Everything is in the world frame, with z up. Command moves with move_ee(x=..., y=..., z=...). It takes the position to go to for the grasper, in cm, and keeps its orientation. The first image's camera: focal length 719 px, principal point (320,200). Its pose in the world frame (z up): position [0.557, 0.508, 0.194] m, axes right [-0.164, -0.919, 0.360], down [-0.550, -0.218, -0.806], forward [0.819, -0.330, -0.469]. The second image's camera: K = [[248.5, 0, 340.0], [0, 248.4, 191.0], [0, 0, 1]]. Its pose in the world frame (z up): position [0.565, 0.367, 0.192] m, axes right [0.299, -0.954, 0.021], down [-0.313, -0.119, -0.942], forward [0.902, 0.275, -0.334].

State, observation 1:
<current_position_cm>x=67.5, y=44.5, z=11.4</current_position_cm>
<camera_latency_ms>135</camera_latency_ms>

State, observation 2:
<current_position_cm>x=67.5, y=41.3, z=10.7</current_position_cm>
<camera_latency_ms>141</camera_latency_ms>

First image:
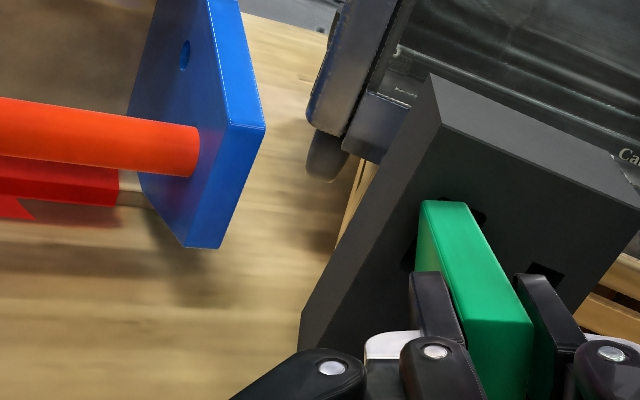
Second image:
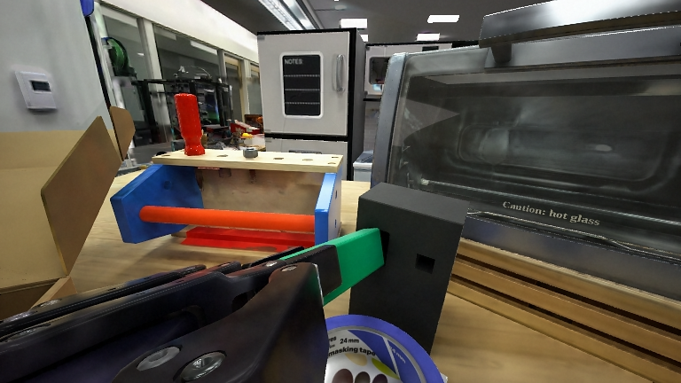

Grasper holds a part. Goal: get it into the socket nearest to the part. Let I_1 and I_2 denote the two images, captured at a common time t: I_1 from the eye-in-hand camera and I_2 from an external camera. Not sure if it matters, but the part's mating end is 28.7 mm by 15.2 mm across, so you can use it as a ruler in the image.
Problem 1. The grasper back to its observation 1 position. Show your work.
Now at x=67.5, y=41.3, z=10.7
Move by x=0.0, y=3.2, z=0.7
x: 67.5 + 0.0 = 67.5
y: 41.3 + 3.2 = 44.5
z: 10.7 + 0.7 = 11.4
=> move_ee(x=67.5, y=44.5, z=11.4)

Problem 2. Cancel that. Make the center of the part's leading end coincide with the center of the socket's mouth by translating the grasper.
move_ee(x=67.8, y=41.1, z=10.5)
